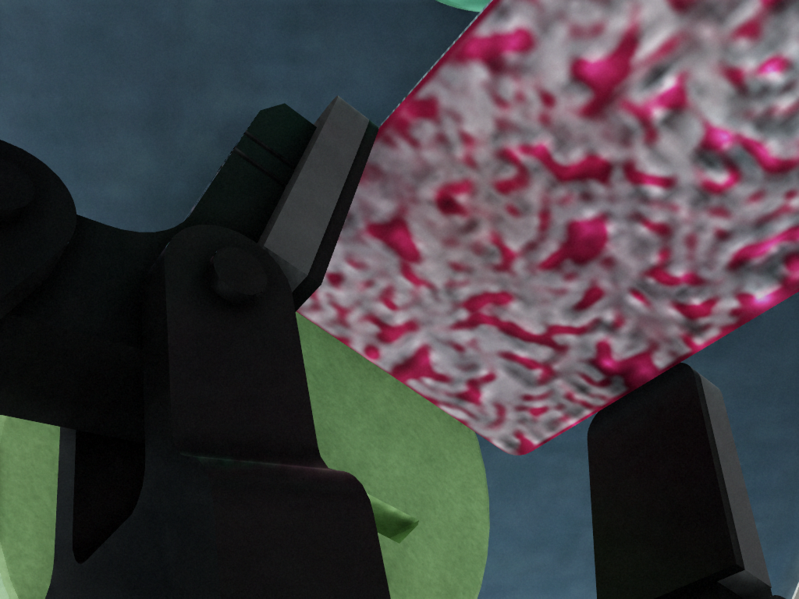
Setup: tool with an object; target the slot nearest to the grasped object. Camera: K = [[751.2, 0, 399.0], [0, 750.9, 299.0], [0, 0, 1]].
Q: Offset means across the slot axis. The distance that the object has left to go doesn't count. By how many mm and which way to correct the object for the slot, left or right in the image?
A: 8.9 mm left
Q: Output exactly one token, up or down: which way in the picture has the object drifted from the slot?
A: up
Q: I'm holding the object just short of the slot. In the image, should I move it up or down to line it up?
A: down
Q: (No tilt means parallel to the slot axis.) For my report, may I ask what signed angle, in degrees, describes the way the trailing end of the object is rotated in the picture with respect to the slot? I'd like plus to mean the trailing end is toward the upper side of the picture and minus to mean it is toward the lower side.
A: +10°
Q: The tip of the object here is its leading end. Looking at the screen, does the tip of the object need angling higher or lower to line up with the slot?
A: Higher
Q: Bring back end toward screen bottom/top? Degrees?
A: Toward screen bottom, 10°
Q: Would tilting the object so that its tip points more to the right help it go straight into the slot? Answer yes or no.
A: yes
